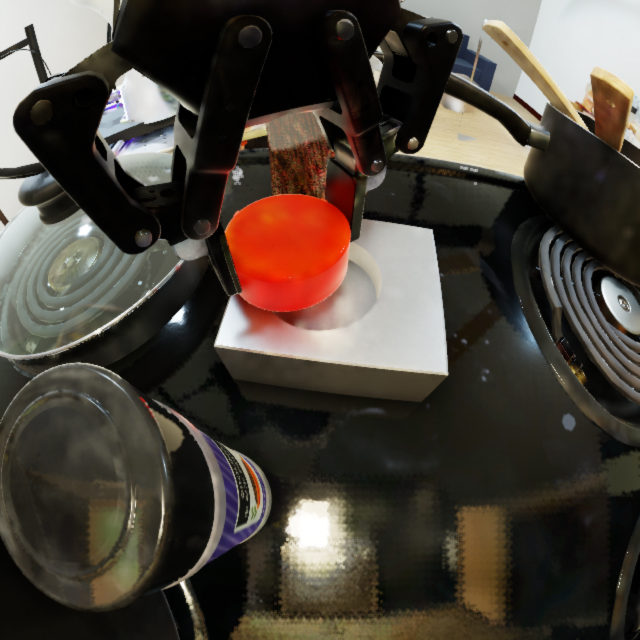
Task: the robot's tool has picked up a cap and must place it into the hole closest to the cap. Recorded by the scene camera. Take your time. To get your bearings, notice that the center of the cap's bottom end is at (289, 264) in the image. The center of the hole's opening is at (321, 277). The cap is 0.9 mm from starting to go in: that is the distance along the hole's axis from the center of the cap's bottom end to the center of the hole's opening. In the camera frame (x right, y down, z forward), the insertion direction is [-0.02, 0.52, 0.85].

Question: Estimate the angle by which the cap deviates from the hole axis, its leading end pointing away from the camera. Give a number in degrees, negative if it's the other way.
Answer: 0
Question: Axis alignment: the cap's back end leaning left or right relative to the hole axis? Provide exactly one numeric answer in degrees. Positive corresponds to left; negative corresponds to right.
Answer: 1
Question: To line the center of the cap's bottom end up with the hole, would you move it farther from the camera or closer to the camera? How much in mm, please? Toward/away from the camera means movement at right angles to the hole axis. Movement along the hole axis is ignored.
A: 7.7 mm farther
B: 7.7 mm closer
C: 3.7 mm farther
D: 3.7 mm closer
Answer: B
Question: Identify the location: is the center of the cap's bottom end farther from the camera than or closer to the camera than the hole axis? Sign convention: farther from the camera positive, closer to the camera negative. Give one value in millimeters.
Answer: 7.7
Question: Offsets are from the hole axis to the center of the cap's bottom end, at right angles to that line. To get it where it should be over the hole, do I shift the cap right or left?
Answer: right
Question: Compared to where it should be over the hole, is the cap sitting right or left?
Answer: left
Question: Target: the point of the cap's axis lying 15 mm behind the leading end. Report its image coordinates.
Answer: (287, 241)
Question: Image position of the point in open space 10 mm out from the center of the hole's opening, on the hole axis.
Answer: (322, 262)
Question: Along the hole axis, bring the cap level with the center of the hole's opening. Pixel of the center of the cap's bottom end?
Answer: (289, 265)
